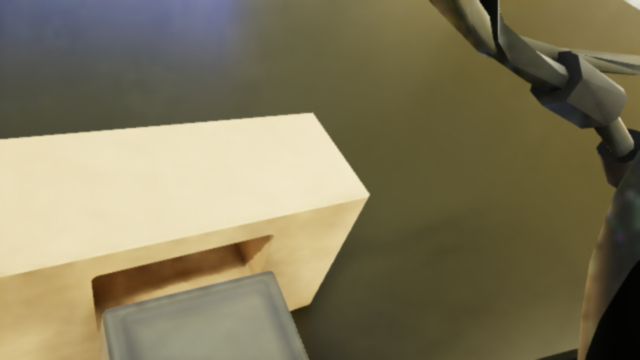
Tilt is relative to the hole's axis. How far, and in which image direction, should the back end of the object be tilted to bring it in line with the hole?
3° to the right

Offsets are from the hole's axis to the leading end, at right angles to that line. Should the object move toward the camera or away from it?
toward

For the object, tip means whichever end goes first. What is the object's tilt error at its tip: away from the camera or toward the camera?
The tip is off by 6° toward the camera.

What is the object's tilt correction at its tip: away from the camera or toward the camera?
The tip needs 6° away from the camera.

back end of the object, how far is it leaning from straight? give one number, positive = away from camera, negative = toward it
+6°

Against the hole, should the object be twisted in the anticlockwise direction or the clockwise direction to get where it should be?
anticlockwise

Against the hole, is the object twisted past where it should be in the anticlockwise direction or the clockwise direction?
clockwise

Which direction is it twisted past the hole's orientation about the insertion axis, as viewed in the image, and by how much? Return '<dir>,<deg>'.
clockwise,3

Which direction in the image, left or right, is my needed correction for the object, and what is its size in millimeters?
Right, 2.3 mm

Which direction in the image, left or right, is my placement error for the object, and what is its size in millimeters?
Left, 2.3 mm

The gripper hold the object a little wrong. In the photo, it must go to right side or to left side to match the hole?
Right side
